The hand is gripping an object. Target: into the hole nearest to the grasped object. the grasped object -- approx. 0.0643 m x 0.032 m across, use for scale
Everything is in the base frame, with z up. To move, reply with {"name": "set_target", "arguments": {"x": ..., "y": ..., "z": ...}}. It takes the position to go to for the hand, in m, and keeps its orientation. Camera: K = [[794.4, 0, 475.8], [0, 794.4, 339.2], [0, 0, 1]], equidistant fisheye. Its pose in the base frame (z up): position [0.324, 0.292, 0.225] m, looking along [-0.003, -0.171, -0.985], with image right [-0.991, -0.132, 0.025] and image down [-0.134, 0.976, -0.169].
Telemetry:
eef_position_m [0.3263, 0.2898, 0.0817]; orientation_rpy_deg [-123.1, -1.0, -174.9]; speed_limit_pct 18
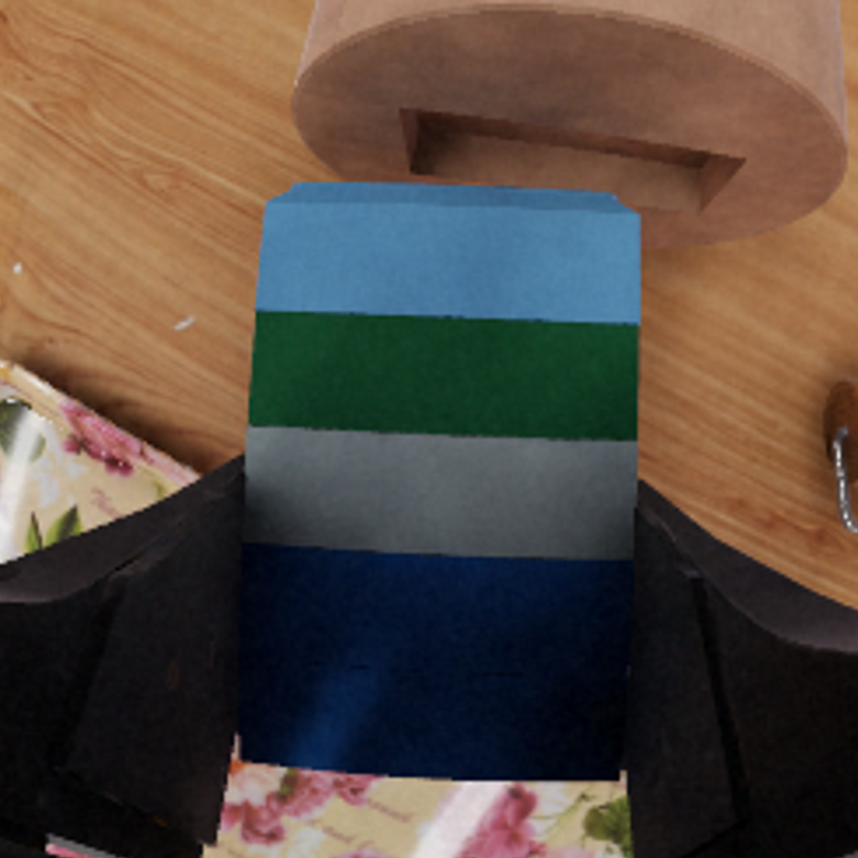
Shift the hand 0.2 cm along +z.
{"name": "set_target", "arguments": {"x": 0.3263, "y": 0.2898, "z": 0.0837}}
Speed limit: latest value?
18%
